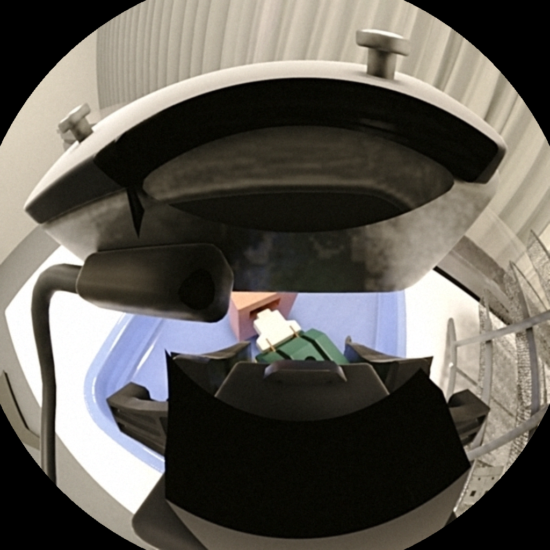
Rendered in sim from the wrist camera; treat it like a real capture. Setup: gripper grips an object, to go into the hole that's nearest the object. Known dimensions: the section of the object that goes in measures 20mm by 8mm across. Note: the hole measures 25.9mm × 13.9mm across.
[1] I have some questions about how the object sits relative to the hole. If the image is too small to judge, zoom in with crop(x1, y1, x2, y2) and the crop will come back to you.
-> crop(200, 280, 300, 380)
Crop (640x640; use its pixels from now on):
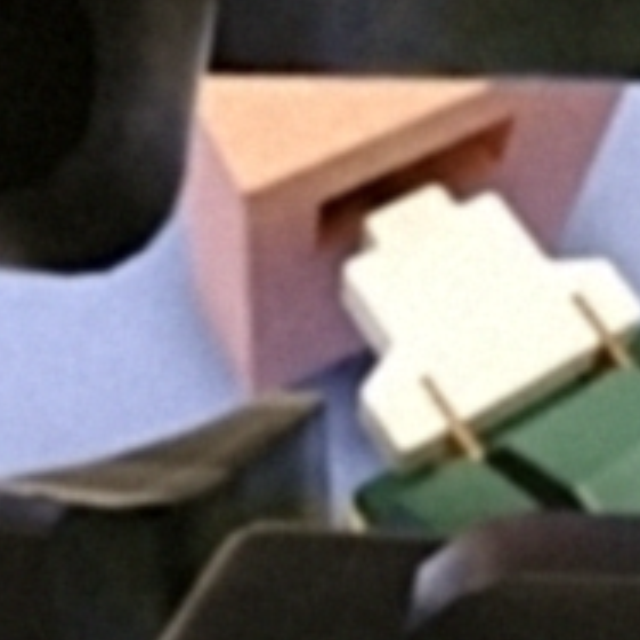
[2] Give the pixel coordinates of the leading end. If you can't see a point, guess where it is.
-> (398, 218)
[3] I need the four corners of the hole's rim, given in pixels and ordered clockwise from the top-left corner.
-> (318, 202), (517, 111), (499, 168), (314, 254)
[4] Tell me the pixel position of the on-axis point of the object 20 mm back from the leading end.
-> (494, 353)
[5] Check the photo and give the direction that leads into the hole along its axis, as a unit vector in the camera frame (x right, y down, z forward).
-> [-0.51, -0.73, 0.46]
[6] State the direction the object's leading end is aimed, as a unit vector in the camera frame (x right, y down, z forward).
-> [-0.55, -0.66, 0.51]
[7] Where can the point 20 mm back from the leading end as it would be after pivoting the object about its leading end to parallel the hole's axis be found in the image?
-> (487, 362)
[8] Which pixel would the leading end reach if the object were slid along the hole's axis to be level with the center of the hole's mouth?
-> (388, 200)
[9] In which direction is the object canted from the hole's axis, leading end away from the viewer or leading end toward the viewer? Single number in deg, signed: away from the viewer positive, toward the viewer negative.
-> 4
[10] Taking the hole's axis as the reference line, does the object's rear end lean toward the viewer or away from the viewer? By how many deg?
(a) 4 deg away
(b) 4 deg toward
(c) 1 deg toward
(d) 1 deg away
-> b
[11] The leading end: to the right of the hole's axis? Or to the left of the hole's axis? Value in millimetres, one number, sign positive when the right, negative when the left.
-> -3.6
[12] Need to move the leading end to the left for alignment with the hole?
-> No
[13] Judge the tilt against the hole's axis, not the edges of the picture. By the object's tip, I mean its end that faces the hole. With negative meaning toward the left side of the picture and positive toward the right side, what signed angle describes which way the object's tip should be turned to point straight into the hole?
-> +3°
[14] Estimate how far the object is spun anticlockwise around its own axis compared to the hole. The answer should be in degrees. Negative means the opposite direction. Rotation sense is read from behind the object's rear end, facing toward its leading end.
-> -2
